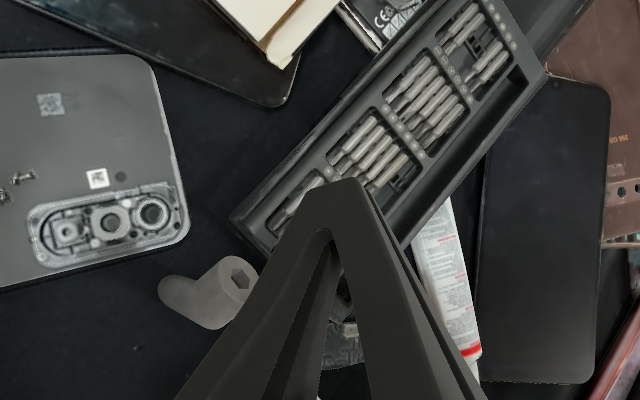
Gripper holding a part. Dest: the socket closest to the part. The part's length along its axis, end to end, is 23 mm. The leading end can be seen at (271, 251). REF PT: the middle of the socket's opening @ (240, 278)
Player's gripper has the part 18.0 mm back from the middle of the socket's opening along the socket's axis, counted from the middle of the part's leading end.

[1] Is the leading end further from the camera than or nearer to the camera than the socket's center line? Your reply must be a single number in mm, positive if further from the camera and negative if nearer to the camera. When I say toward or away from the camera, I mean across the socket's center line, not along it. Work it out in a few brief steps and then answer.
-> Leading end at (271, 251), socket at (240, 278)
Gap along the axis ≈ 18.0 mm
Pushed straight in, it lands at (232, 283)
Its miss has a component of 8.8 px nearer to the camera
Scale that way ≈ 2.23 px/mm
Offset = 8.8 / 2.23 = 3.9 mm
Answer: -3.9

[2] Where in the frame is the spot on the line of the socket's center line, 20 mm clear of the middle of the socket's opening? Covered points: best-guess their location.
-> (283, 243)

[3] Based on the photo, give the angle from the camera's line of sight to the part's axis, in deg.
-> 51 degrees

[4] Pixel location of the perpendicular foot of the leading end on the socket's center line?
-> (278, 247)
